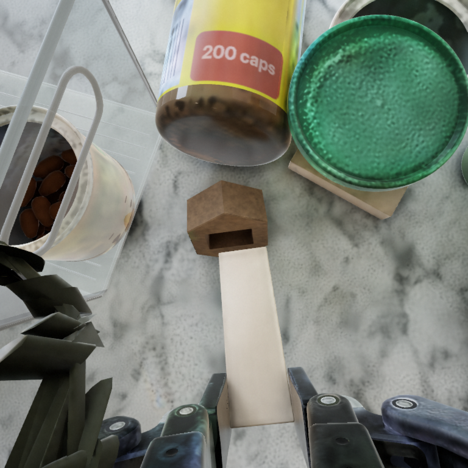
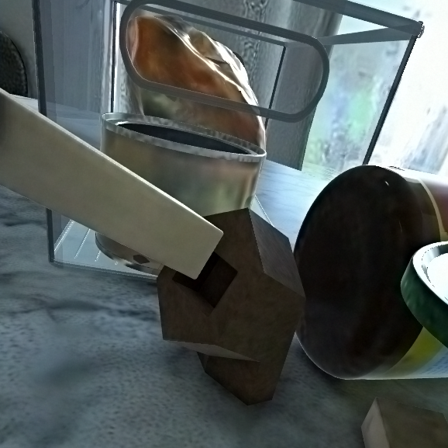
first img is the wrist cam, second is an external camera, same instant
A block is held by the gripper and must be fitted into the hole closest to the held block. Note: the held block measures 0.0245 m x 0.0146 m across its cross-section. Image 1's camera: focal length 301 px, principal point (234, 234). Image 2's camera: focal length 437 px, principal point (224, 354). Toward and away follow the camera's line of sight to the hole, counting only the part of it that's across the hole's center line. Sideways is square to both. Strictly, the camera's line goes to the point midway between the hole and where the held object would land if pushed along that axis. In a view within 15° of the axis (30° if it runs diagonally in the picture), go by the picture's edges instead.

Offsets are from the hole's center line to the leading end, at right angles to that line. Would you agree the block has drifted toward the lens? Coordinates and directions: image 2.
Yes

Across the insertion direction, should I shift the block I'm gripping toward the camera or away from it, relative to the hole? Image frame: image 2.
I should shift it away from the camera.

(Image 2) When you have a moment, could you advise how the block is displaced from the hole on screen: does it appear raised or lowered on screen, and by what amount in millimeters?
Raised, 7.5 mm

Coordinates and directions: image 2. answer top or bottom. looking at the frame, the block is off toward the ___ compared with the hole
top

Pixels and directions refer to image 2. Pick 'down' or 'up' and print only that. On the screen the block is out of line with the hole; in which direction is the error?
up
